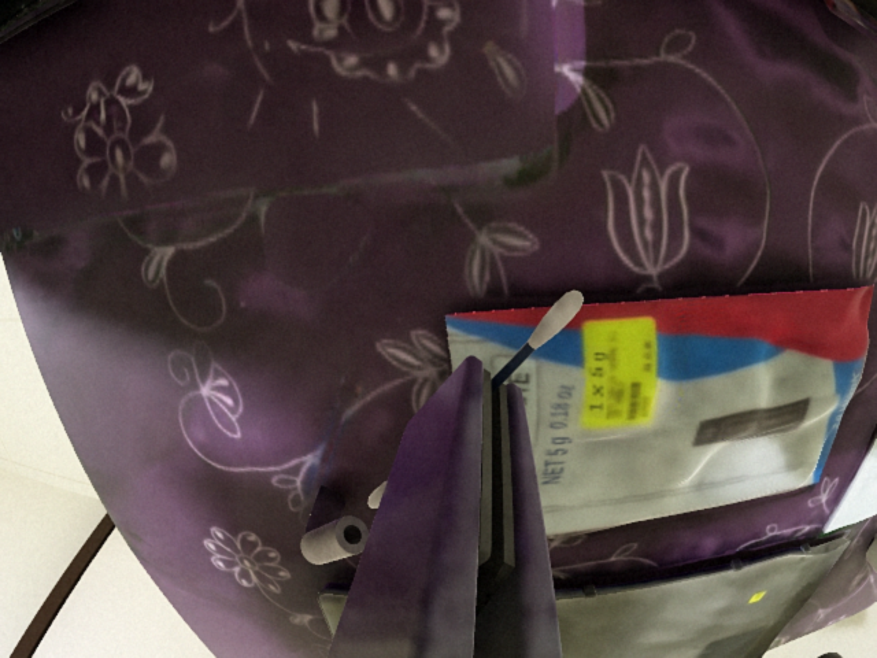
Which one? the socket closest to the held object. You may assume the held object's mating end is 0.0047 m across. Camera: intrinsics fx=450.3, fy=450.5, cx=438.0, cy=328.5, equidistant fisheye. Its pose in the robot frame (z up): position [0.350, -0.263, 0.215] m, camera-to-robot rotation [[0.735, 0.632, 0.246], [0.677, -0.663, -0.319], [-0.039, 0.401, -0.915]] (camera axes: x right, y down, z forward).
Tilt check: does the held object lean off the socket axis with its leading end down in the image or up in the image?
Down
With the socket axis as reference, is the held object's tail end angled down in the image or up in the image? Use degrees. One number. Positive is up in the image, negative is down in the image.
13
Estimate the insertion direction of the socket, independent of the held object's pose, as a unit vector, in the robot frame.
[0.00, -0.96, -0.28]
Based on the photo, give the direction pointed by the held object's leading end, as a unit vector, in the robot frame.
[0.12, -0.99, -0.07]
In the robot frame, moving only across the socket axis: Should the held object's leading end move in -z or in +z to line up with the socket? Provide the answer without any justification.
+z
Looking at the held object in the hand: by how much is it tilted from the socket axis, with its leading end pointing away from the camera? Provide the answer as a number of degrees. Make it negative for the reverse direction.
-5
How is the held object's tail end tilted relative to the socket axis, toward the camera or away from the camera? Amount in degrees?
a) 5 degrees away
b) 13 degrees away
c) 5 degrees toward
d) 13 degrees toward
a
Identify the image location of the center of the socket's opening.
(352, 534)
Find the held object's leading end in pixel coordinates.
(370, 505)
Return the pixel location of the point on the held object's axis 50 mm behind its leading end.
(485, 393)
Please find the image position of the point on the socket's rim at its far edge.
(360, 531)
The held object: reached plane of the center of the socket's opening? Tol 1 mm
No
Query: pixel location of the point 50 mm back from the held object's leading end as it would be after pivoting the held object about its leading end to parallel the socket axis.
(502, 440)
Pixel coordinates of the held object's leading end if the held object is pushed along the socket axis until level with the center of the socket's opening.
(345, 516)
